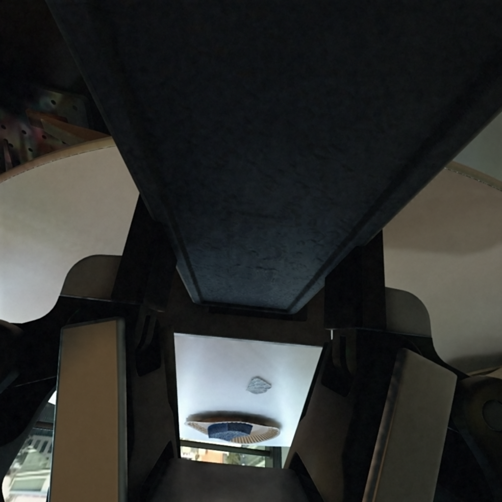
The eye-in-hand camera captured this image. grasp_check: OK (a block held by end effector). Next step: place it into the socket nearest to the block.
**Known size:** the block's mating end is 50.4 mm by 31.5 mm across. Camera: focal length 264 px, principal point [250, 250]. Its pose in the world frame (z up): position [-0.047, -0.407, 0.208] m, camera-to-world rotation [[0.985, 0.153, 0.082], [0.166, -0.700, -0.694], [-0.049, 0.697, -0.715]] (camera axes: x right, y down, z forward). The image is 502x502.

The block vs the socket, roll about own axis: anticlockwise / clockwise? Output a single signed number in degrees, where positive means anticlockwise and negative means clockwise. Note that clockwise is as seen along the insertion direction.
-1
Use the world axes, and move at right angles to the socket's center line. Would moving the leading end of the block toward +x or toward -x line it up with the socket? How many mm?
+x, 5.4 mm
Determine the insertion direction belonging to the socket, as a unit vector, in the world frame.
[0.06, -0.90, -0.43]
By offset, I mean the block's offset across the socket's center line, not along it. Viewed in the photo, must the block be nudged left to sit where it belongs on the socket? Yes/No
No
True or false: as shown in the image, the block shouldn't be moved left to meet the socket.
True
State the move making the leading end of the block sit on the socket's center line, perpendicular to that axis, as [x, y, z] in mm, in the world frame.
[5.4, 0.1, 0.6]
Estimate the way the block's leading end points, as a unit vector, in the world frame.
[0.07, -0.94, -0.34]
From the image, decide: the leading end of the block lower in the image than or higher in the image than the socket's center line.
Higher
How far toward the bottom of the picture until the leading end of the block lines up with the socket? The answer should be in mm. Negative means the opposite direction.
1.2
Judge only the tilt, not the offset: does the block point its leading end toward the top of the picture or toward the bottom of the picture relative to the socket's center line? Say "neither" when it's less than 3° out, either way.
Down
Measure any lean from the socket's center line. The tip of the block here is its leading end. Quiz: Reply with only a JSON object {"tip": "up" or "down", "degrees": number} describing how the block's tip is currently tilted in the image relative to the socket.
{"tip": "down", "degrees": 5}
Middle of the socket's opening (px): [257, 283]
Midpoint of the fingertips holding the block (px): [263, 179]
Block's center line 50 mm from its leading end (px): [256, 233]
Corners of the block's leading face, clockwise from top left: [207, 248], [293, 258], [291, 315], [196, 305]
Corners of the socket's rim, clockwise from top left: [211, 247], [308, 258], [307, 322], [201, 311]
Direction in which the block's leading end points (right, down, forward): [-0.07, 0.43, 0.90]
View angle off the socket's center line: 14°
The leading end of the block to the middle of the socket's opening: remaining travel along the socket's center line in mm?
Unclear from nearly end-on: probably 0 to 3 mm. A look from the side would help.
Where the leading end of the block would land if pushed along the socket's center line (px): [247, 281]
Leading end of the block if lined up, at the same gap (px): [257, 283]
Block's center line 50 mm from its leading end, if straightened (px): [255, 245]
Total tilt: 5°
